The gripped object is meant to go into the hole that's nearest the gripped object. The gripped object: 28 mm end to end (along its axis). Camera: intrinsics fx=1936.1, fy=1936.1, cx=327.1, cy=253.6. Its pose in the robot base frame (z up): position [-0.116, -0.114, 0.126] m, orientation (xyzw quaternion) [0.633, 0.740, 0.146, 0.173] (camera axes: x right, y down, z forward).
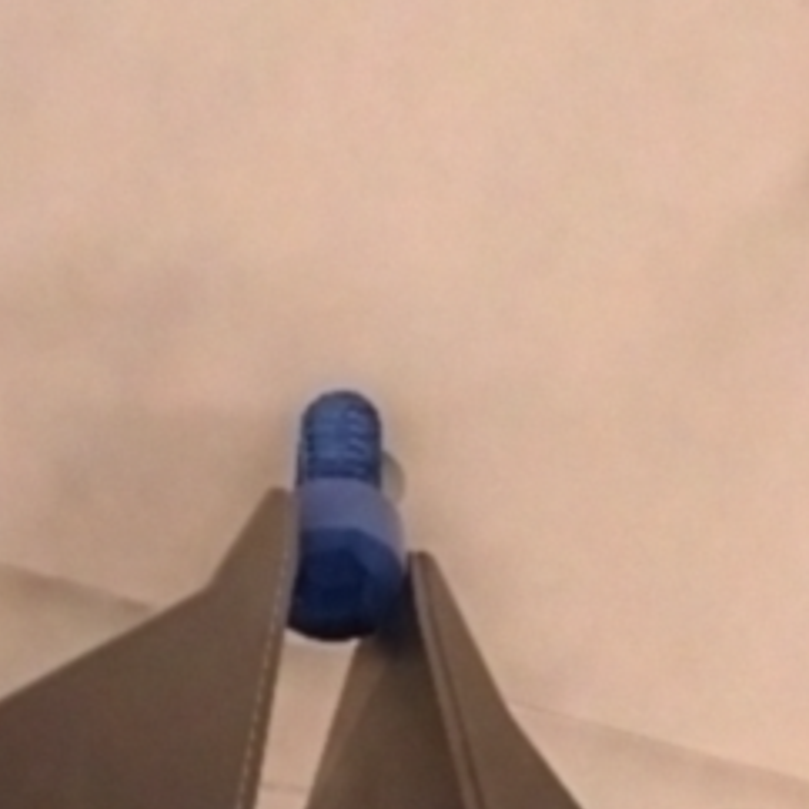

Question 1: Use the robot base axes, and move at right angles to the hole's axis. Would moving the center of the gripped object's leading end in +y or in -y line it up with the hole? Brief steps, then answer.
Move right ≈ 2.8 mm, along [-0.05, 1.00, 0.00]
Move away from the camera ≈ 8.0 mm, along [1.00, 0.05, 0.00]
y: 2.8 × 1.0 + 8.0 × 0.05 = 3.2 mm
Answer: +y

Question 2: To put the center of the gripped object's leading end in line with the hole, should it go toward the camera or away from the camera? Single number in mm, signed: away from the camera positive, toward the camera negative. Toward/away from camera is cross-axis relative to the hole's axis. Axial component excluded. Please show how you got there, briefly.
Leading end at x=341, y=425, hole at x=362, y=483
Gap along the axis ≈ 2.1 mm
Pushed straight in, it lands at x=343, y=415
Its miss has a component of 65.7 px toward the camera
Scale that way ≈ 8.22 px/mm
Offset = 65.7 / 8.22 = 8.0 mm
Answer: 8.0

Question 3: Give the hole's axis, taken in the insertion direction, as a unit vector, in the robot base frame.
[0.00, 0.00, -1.00]

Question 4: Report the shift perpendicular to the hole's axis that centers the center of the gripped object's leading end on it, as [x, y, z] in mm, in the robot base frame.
[7.8, 3.2, 0.0]

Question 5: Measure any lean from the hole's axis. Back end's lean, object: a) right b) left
a

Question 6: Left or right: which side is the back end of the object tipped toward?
Right

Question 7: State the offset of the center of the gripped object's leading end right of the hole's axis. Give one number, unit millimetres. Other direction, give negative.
-2.8

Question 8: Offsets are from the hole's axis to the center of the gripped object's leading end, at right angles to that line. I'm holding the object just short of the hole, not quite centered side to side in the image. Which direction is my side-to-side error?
Leftward.
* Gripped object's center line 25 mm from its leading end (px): x=335, y=565
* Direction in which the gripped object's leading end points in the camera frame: [0.03, -0.42, 0.90]
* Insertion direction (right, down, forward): [0.07, -0.43, 0.90]
